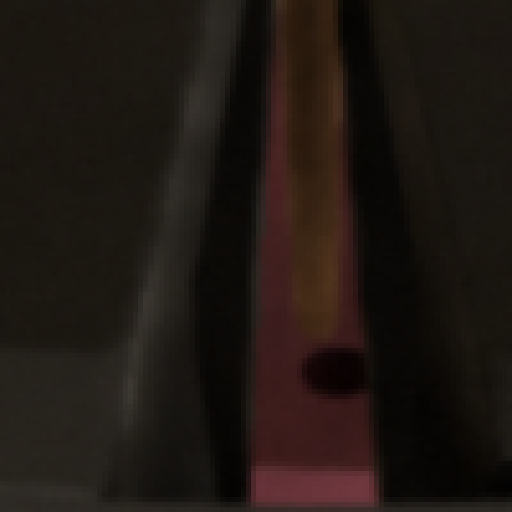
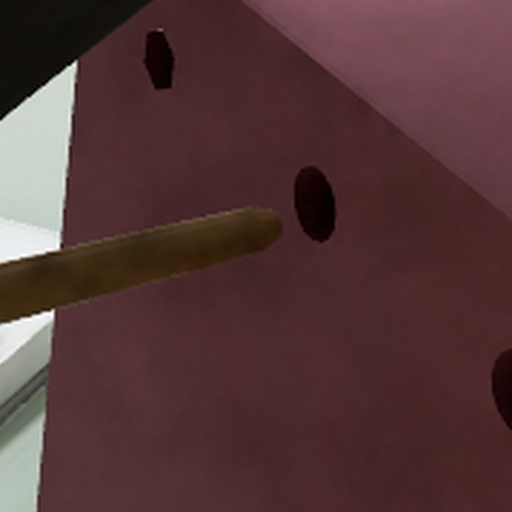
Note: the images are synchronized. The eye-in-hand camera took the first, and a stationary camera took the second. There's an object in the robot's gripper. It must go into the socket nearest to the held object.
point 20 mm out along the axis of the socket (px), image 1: x=334, y=205
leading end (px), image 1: x=317, y=331
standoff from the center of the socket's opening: 5.1 mm
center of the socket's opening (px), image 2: x=314, y=204
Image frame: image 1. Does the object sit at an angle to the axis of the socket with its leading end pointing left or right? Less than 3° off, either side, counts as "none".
none
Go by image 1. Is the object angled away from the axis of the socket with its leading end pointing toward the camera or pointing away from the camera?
toward
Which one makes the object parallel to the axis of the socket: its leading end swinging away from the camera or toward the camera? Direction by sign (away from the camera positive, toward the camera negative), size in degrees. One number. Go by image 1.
2
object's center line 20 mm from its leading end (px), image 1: x=313, y=152
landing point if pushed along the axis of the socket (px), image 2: x=325, y=213
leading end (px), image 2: x=274, y=224
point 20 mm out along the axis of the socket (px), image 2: x=102, y=249
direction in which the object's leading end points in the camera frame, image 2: [0.75, -0.14, 0.64]
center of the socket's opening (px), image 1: x=339, y=371
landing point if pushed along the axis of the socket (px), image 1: x=319, y=371
